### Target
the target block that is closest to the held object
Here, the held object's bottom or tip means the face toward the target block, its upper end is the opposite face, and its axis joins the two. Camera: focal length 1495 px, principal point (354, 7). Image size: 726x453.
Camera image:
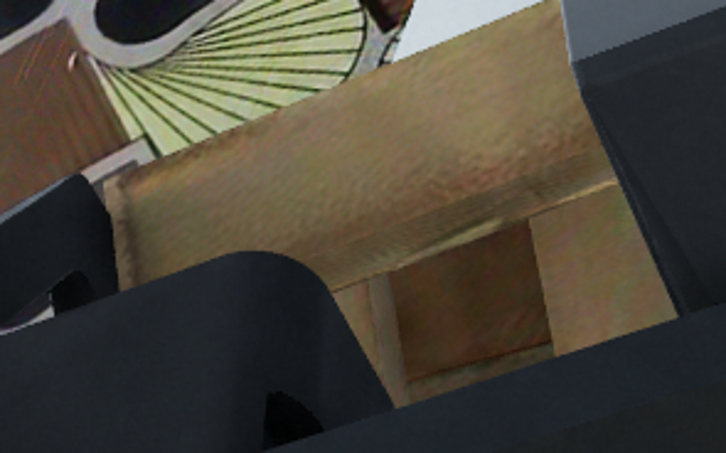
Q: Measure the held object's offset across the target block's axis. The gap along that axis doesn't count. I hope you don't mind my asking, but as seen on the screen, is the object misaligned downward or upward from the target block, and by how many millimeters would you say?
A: Downward, 2.1 mm
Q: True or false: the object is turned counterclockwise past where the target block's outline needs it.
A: True
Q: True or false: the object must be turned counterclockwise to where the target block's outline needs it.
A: False
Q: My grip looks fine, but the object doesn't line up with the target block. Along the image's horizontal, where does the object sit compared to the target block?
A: To the right of it.
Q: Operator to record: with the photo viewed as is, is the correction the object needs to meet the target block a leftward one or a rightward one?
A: Leftward
